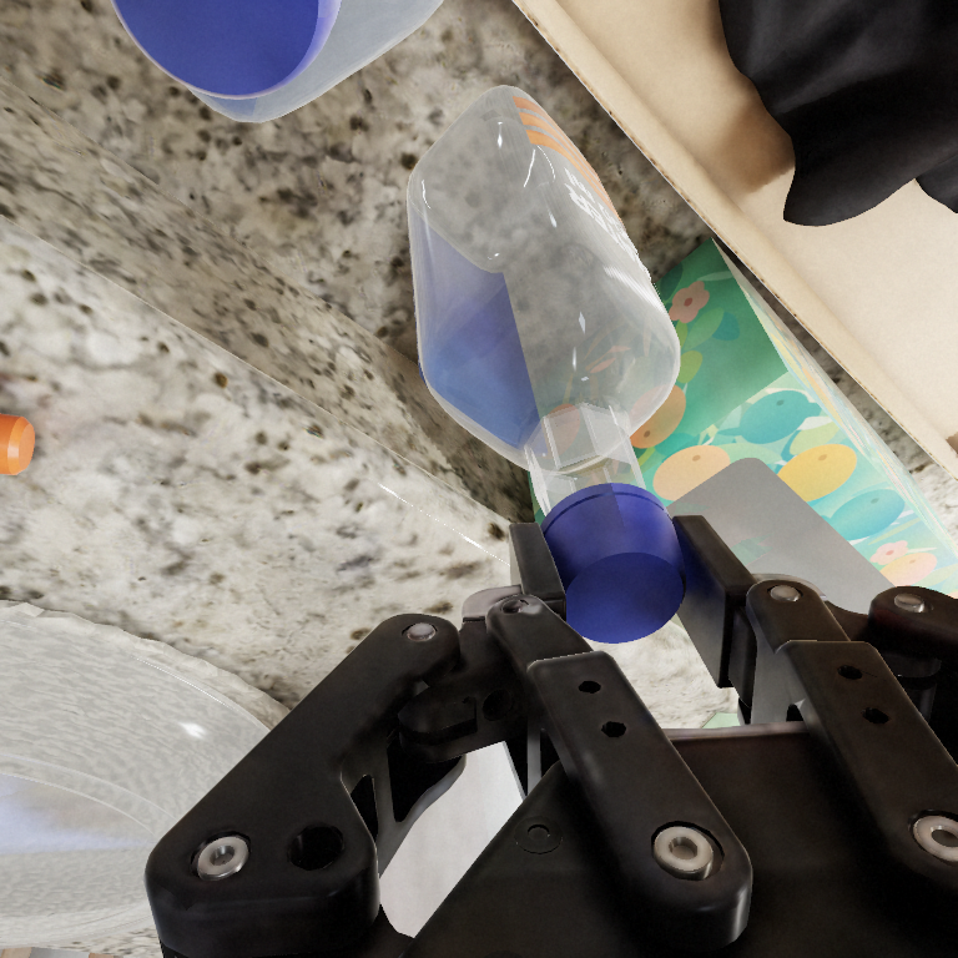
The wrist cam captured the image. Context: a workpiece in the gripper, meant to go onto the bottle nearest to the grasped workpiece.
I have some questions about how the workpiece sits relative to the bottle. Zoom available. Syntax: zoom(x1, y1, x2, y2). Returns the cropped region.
zoom(480, 360, 750, 630)
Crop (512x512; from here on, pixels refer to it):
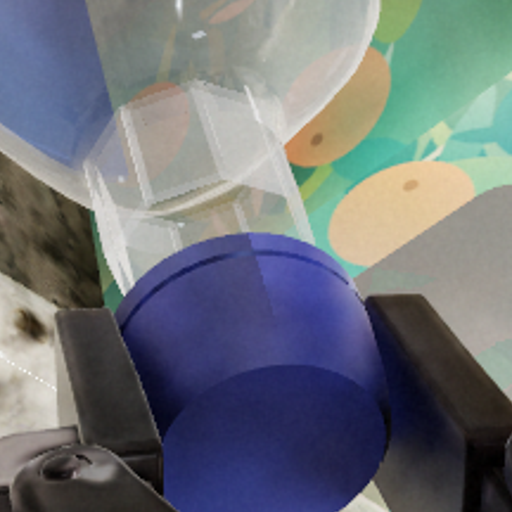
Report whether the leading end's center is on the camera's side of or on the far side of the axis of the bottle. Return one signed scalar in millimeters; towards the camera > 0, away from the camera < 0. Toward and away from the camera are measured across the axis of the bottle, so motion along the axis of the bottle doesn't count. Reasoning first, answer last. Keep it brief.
Leading end at (233,336), bottle at (210,250)
Gap along the axis ≈ 7.0 mm
Pushed straight on, it lands at (220,295)
Its miss has a component of 46.3 px away from the camera
Scale that way ≈ 5.41 px/mm
Offset = 46.3 / 5.41 = 8.6 mm
So: -8.6
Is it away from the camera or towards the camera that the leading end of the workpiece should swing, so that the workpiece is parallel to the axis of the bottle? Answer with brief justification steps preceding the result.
If it were straight, the workpiece would be seen about 51° from end-on
It's seen about 39° from end-on
Its tail end leans 51 - 39 = 12° towards the camera, so its leading end points away from the camera
So: Towards
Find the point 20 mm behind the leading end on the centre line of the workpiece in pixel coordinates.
(269,445)
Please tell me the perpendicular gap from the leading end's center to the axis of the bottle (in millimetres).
8.6 mm
